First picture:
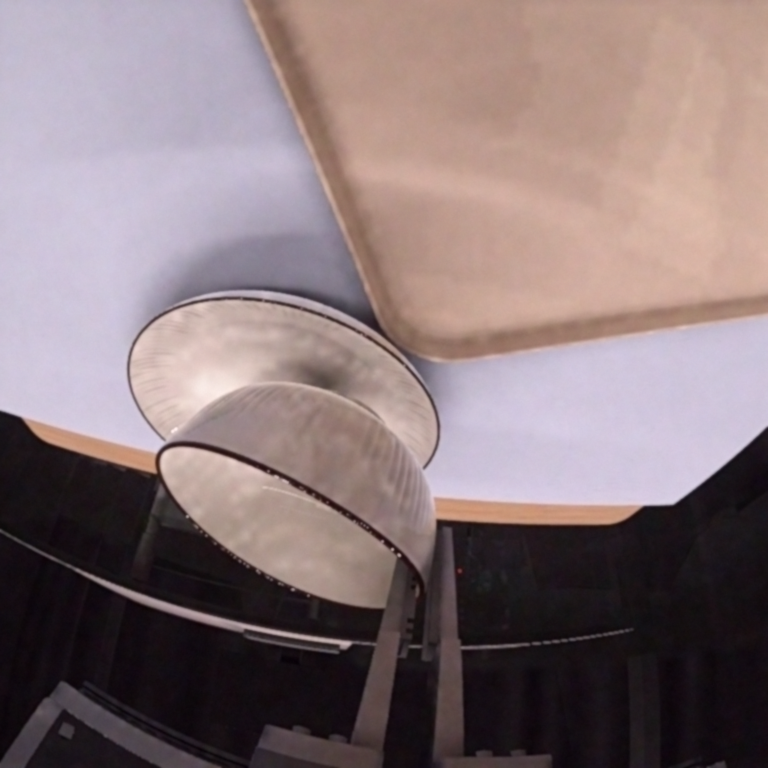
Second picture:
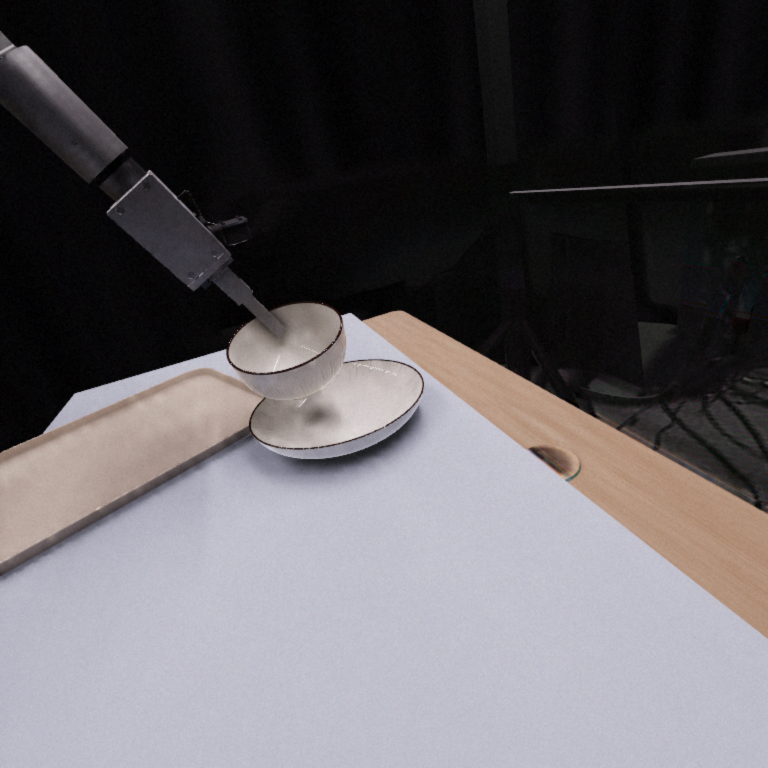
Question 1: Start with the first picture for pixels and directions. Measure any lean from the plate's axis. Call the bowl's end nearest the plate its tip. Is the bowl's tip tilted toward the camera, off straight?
No.

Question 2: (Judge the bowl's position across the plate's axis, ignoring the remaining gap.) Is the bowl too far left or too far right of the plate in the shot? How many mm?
Right, 33.4 mm

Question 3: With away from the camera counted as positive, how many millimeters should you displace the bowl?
30.2 mm

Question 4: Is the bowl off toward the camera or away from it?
toward

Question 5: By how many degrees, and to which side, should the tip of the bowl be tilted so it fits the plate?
16° to the left

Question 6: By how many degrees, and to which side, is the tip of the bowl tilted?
16° to the right
